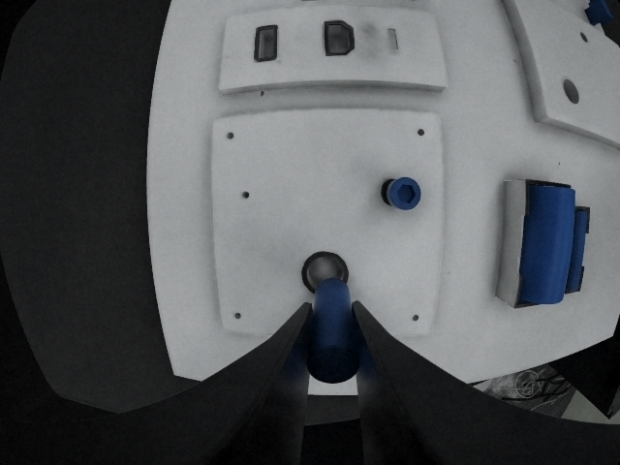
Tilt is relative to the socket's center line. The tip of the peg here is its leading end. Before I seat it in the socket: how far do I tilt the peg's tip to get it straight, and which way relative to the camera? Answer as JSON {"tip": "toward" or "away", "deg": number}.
{"tip": "away", "deg": 6}
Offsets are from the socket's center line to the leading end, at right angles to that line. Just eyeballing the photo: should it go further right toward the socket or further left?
It should go further left.
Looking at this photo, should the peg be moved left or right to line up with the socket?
It should be moved left.
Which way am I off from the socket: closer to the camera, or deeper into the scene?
Deeper into the scene.
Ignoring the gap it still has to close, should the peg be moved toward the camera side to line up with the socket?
Yes
